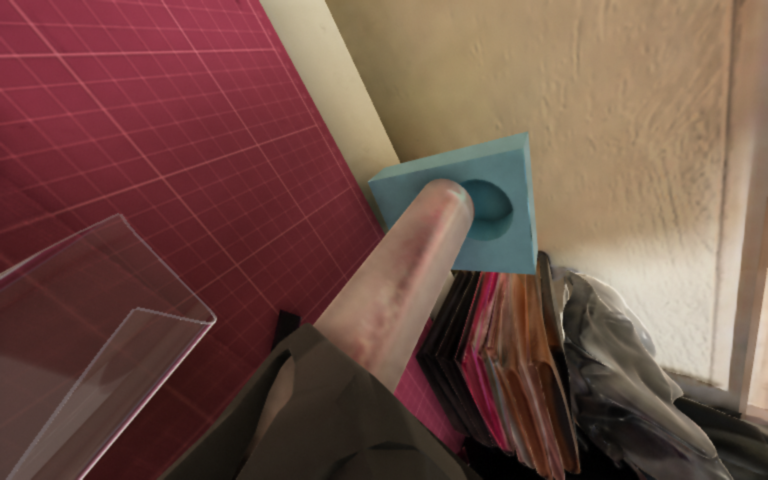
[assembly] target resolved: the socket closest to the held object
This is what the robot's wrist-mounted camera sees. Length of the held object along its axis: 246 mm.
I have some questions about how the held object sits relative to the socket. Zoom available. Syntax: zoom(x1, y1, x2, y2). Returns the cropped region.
zoom(340, 140, 600, 400)
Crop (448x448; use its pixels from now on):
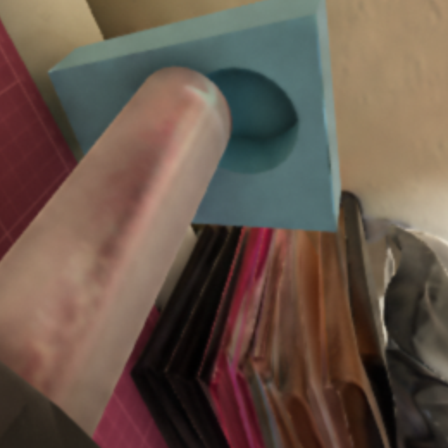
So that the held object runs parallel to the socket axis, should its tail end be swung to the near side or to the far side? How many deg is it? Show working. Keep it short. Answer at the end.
Leading end at (183, 116)
50 mm back along its center line: (135, 194)
If it were straight, that would be at (137, 193)
The difference has a component of 1.1 px to the far side
At about 2.05 px/mm, that's 1.1 / 2.05 = 0.5 mm
Its tail end leans asin(0.5 / 50) = 1° that way, so its leading end points to the near side
Answer: near side, 1°
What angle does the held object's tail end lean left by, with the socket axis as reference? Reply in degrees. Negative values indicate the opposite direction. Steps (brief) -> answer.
Leading end at (183, 116)
50 mm back along its center line: (135, 194)
If it were straight, that would be at (137, 193)
The difference has a component of 1.4 px left
At about 3.05 px/mm, that's 1.4 / 3.05 = 0.5 mm
Its tail end leans asin(0.5 / 50) = 1° that way, so its leading end points right
Answer: 1
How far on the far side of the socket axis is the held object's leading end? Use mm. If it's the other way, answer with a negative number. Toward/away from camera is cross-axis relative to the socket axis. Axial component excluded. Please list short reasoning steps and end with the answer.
Leading end at (183, 116), socket at (237, 124)
Gap along the axis ≈ 2.1 mm
Pushed straight in, it lands at (185, 113)
Its miss has a component of 11.0 px to the far side
Scale that way ≈ 2.13 px/mm
Offset = 11.0 / 2.13 = 5.2 mm
Answer: 5.2
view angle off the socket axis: 33°
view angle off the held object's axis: 36°
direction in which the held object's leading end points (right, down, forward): [0.49, -0.60, 0.63]
